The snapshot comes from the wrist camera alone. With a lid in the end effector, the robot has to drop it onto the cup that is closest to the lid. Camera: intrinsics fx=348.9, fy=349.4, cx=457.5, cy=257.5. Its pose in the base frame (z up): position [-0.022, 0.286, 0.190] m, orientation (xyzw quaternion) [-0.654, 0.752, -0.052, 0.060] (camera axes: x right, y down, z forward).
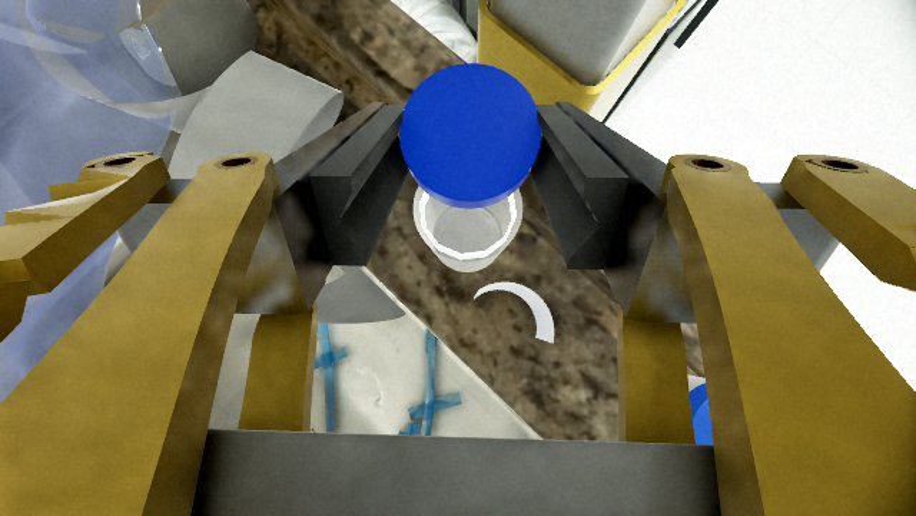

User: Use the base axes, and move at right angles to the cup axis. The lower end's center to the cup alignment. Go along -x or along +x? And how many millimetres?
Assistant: -x, 16.0 mm
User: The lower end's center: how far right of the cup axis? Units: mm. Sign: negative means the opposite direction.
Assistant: +0.3
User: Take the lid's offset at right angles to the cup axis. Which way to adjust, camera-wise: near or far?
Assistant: Near.
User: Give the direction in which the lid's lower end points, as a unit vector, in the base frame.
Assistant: [0.08, -0.02, -1.00]
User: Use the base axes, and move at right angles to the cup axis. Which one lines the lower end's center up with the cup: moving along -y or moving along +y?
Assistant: +y
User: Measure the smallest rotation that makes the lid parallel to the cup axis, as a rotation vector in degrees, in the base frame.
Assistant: [1, 4, 0]
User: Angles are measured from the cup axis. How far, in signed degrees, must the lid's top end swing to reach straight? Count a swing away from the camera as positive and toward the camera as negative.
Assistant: +4.5°
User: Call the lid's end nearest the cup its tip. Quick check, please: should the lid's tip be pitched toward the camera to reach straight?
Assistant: Yes
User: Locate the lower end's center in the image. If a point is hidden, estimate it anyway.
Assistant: (469, 143)
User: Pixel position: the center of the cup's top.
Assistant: (467, 208)
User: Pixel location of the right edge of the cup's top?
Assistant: (517, 209)
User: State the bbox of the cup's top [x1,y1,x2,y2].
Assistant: [420, 163, 515, 256]
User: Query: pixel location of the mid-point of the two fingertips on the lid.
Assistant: (469, 133)
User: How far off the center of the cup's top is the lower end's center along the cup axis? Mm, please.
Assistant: 23.2 mm
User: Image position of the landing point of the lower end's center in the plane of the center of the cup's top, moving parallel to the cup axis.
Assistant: (469, 170)
